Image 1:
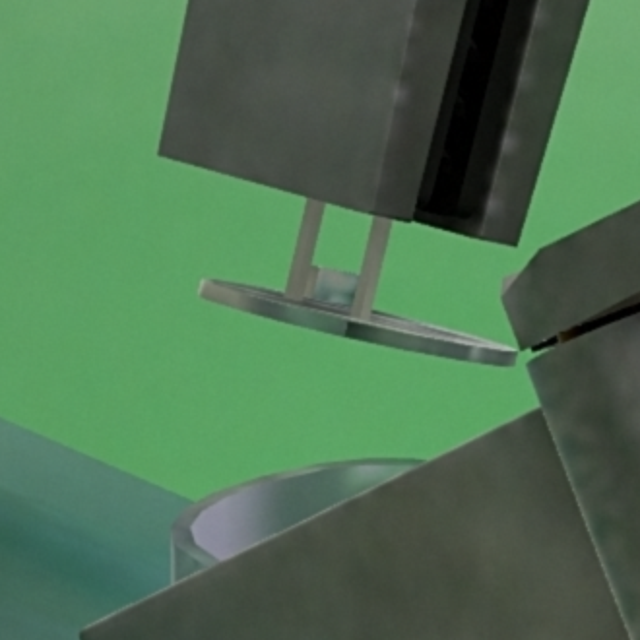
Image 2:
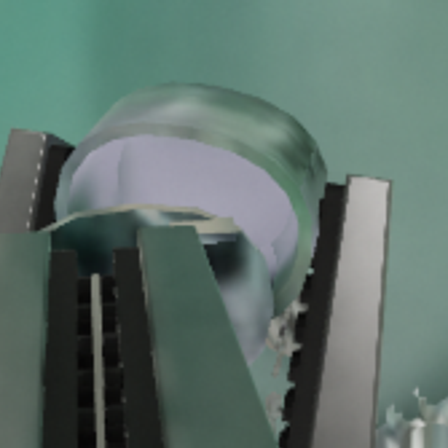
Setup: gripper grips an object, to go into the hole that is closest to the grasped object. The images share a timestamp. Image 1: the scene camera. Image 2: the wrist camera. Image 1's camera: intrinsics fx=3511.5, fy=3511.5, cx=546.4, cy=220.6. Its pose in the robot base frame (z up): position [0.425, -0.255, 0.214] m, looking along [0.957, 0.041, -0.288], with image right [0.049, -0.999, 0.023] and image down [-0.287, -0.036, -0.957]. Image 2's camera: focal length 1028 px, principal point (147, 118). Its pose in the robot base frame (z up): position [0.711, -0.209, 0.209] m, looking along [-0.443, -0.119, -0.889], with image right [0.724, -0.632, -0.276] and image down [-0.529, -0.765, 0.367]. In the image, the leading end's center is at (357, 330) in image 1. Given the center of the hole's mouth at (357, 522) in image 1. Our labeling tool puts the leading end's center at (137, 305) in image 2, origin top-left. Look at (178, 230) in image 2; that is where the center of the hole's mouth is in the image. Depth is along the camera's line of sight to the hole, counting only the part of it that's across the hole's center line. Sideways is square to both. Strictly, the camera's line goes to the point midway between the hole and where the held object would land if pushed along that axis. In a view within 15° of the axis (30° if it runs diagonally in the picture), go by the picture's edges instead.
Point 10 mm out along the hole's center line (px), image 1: (358, 392)
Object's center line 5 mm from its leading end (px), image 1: (373, 262)
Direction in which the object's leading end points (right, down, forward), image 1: [-0.23, 0.97, 0.01]
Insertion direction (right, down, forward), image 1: [-0.02, 0.96, 0.29]
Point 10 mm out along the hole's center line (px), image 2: (152, 280)
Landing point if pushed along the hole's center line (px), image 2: (178, 229)
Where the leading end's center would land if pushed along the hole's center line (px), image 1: (355, 522)
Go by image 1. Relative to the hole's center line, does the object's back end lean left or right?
Right
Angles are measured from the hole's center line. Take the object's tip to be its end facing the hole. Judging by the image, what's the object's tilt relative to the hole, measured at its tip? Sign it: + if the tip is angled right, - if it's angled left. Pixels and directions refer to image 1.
-13°
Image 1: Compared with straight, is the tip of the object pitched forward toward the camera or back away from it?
The tip is pitched forward toward the camera.
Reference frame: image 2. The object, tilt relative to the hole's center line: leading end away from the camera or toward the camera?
Away
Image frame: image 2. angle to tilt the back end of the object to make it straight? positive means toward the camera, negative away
-10°
